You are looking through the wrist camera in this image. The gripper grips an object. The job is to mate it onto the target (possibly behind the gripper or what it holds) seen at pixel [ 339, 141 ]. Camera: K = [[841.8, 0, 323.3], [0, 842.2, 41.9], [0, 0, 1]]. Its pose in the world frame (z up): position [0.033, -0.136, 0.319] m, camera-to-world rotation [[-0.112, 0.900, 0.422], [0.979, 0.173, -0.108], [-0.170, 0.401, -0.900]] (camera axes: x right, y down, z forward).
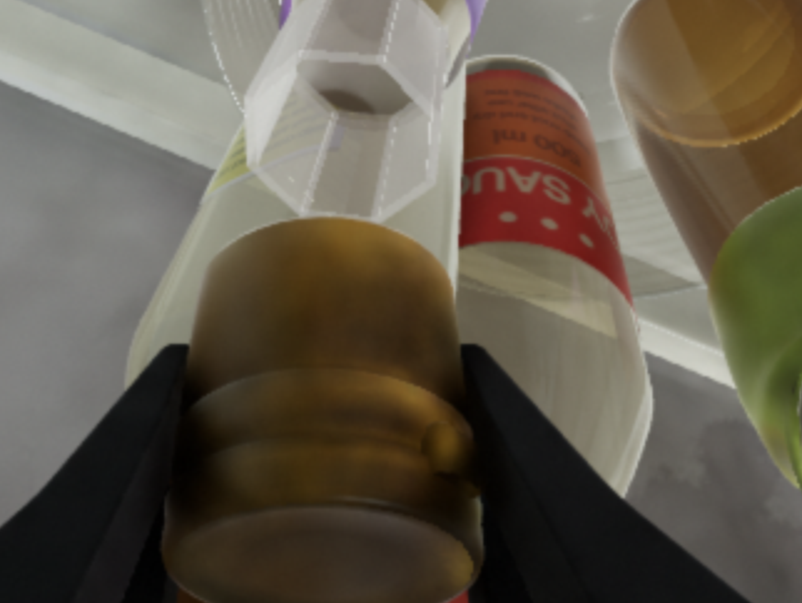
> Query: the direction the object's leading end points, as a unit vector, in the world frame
[-0.22, -0.18, -0.96]
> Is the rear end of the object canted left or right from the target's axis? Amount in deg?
11.5 deg right
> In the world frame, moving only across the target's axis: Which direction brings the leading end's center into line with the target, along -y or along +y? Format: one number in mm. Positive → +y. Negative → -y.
-1.9
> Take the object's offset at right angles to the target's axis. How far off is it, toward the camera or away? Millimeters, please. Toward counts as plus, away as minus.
-17.7 mm
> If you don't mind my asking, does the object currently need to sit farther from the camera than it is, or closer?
closer
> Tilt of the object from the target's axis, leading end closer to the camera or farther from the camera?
Closer
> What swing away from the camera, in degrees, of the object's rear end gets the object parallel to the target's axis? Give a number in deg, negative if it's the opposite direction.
-12.0
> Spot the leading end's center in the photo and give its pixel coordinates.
(325, 297)
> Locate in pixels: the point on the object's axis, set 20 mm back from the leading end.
(323, 445)
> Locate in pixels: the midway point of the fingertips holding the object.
(322, 382)
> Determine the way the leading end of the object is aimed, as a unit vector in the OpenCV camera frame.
[0.01, -0.61, 0.79]
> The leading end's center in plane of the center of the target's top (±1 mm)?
No
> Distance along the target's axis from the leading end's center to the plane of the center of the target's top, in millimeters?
10.2 mm
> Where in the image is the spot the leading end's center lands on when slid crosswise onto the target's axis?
(327, 182)
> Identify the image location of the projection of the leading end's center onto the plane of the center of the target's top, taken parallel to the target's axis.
(337, 249)
